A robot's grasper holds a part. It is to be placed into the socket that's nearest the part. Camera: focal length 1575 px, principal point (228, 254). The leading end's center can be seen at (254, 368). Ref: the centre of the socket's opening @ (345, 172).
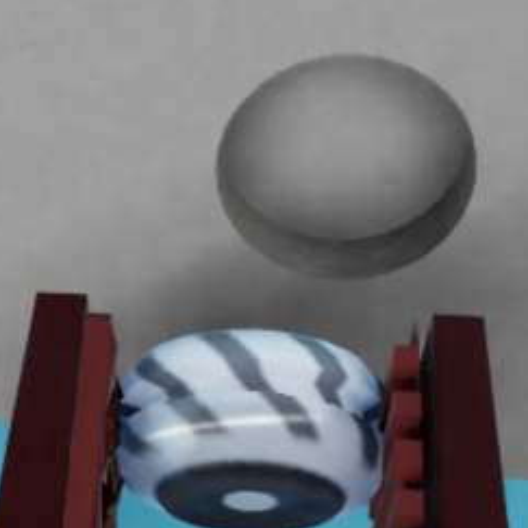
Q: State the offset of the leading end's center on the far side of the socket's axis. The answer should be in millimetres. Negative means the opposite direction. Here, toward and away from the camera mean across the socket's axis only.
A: 8
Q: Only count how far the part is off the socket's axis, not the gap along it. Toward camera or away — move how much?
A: 8 mm toward the camera.
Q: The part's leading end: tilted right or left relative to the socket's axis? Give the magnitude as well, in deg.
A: Right, 2 degrees
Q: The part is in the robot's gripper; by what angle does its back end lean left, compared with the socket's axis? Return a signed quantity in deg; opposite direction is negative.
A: 2
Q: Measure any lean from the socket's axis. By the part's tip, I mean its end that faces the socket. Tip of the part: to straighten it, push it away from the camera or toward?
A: Away
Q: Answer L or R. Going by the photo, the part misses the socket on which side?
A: L
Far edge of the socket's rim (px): (346, 280)
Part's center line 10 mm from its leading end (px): (250, 479)
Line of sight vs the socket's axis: 30 degrees
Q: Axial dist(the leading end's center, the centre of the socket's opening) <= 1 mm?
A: No
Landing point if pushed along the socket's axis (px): (257, 247)
